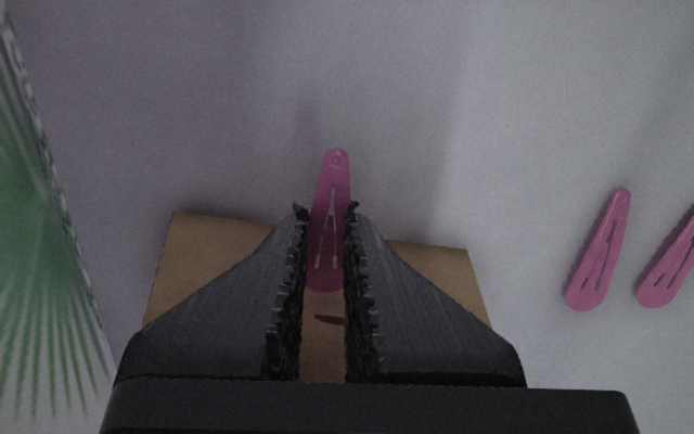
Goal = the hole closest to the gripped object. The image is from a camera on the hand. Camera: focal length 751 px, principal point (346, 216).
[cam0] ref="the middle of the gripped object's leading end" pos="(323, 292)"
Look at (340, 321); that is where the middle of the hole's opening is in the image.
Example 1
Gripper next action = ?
Swing the gripped object's rear end 4° right and 11° away from the camera, pivoting on its leading end. Shift the gripped object 5.9 mm right and 2.4 mm towards the camera. Then slide it straight in.
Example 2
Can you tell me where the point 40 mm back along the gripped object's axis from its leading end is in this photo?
(335, 170)
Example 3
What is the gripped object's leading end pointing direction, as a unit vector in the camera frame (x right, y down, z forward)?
[-0.09, 0.73, 0.68]
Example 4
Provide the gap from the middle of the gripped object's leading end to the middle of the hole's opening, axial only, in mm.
5.9 mm
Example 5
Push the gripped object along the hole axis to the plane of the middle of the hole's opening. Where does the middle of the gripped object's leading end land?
(319, 310)
